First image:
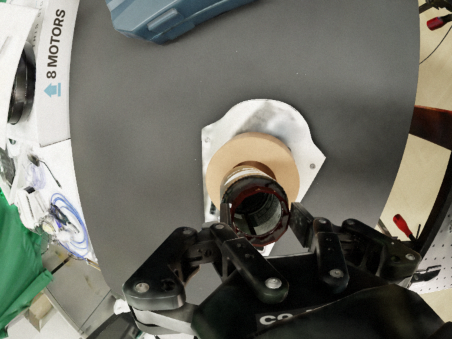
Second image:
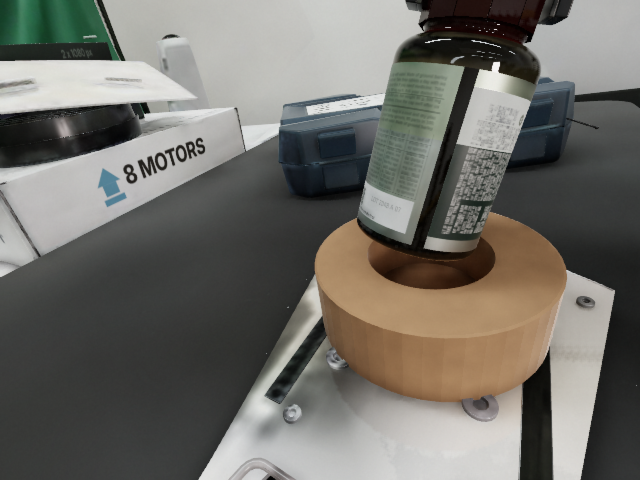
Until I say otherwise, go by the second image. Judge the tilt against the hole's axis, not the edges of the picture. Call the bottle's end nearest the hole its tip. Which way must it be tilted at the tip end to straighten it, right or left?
right

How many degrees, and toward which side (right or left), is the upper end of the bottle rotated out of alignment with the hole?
15° to the right

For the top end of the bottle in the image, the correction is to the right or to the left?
left

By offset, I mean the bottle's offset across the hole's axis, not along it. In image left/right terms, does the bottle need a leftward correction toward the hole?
No

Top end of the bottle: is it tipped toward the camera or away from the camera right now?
away

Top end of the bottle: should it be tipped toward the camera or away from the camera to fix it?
toward

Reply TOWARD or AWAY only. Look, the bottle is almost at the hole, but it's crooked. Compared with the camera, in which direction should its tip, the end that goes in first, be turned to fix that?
AWAY
